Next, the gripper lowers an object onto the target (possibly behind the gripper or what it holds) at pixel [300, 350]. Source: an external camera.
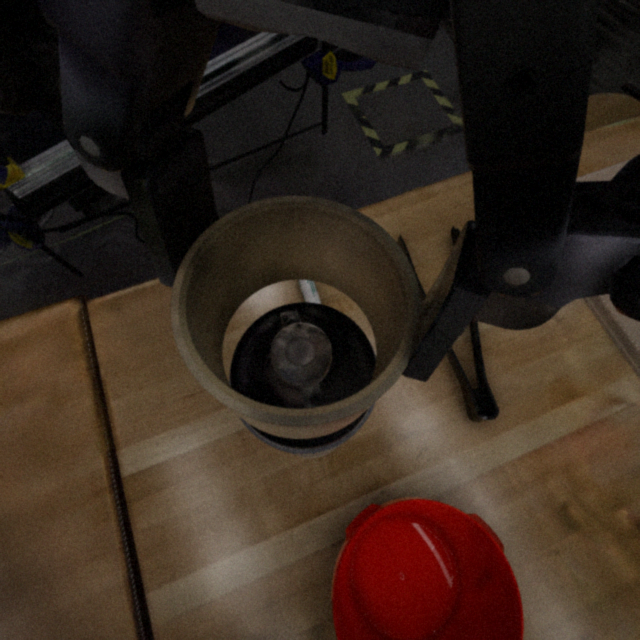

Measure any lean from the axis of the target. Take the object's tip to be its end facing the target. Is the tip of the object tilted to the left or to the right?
The tip is tilted to the left.
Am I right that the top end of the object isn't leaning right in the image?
No
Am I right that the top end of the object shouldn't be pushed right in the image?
Yes
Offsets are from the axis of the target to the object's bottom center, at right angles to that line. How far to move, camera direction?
1 mm away from the camera.
